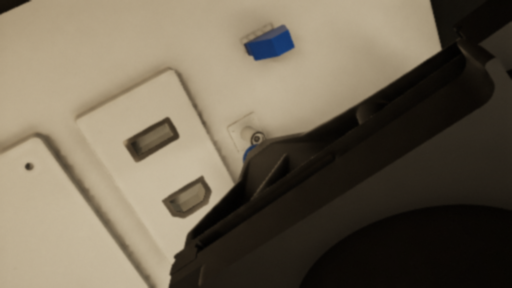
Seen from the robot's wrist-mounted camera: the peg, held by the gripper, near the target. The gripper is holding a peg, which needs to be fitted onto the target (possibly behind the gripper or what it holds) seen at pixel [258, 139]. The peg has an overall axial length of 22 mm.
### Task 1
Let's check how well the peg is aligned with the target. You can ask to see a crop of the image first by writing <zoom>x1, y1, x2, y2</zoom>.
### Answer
<zoom>200, 90, 300, 190</zoom>
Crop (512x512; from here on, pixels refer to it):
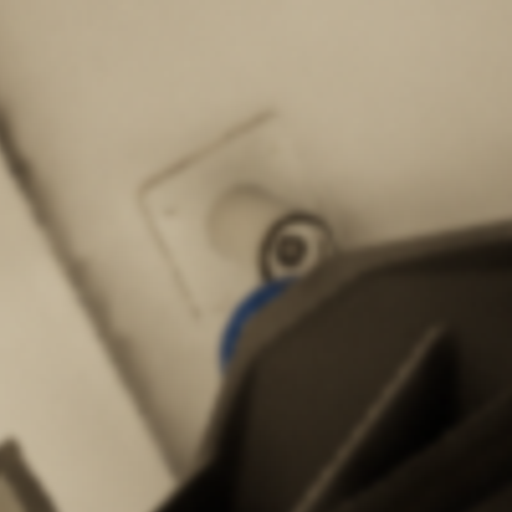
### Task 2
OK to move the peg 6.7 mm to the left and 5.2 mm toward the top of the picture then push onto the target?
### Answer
No. That move goes the wrong way. Swing the peg's back end 5 deg to the right, pivoting on its leading end. Move the peg 6.7 mm to the right and 5.2 mm toward the top of the picture. Then push it straight on.
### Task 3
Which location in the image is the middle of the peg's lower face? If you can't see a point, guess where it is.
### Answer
(292, 350)
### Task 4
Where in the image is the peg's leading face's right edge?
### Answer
(366, 343)
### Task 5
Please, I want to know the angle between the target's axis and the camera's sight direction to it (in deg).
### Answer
27 deg
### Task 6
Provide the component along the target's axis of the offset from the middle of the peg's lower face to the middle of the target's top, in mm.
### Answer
13.5 mm
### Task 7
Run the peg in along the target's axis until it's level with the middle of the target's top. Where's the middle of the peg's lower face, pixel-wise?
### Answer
(238, 313)
